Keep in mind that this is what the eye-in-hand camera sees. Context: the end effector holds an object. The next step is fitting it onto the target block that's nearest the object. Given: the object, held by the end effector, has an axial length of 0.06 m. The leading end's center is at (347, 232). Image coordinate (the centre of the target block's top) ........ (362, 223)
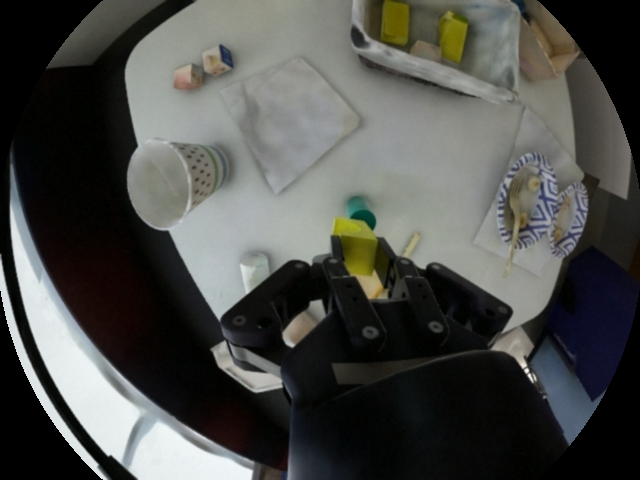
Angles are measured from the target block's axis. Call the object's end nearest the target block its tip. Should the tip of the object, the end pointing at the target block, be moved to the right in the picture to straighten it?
Yes
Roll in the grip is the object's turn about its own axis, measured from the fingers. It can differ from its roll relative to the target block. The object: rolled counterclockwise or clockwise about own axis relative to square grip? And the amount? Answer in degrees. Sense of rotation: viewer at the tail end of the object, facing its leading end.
clockwise, 6°
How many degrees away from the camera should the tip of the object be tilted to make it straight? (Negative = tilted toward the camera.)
-5°
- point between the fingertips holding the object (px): (355, 249)
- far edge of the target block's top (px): (365, 235)
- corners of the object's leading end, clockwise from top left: (334, 216), (364, 220), (358, 248), (329, 244)
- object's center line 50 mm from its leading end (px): (354, 251)
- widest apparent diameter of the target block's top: 28 px
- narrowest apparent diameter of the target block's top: 26 px
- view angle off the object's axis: 18°
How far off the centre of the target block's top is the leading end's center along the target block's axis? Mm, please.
Hard to tell at this size: roughly 0 to 19 mm. A closer look would help.
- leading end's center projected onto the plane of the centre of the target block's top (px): (346, 228)
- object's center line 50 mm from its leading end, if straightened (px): (350, 258)
